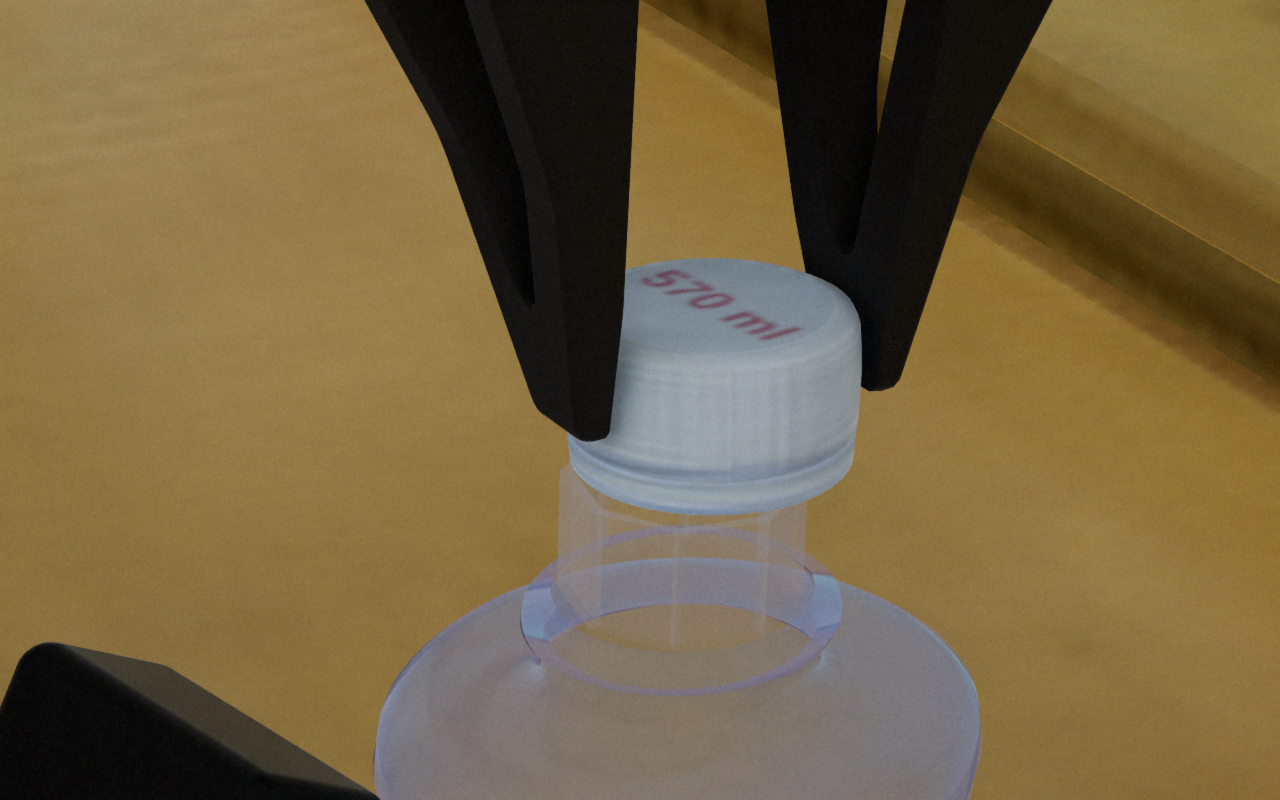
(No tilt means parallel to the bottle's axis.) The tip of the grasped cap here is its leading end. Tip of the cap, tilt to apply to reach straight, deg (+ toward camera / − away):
-4°

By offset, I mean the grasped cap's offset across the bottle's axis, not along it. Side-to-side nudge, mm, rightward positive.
-3 mm
